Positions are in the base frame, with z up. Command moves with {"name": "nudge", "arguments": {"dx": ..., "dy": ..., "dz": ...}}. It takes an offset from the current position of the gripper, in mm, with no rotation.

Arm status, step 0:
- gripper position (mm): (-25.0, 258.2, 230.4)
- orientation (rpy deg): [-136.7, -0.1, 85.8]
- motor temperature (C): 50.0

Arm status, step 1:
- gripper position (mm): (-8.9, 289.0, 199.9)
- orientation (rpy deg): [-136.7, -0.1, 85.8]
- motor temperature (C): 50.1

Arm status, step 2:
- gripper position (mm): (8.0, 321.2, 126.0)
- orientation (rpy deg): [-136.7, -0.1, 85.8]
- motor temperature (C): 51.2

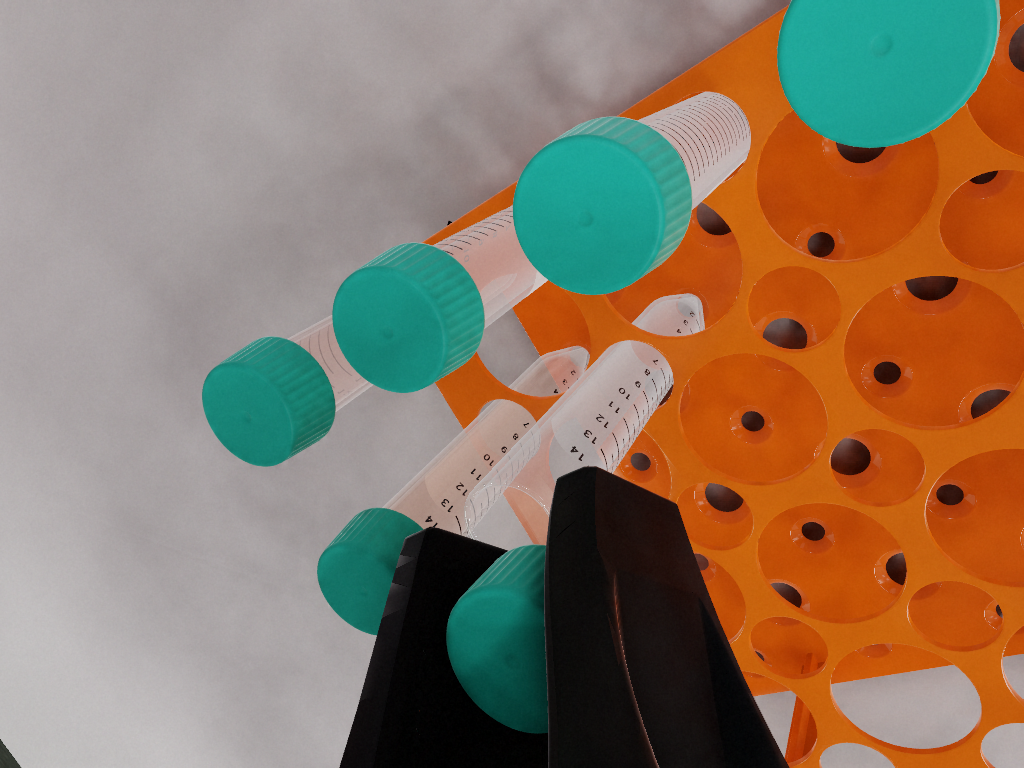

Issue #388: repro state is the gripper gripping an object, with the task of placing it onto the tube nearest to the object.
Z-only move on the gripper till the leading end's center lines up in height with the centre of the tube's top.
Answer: {"name": "nudge", "arguments": {"dx": 0.0, "dy": 0.0, "dz": -15.1}}
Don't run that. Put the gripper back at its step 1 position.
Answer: {"name": "nudge", "arguments": {"dx": -16.9, "dy": -32.2, "dz": 73.9}}
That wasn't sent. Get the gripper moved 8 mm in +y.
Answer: {"name": "nudge", "arguments": {"dx": 0.0, "dy": 8.0, "dz": 0.0}}
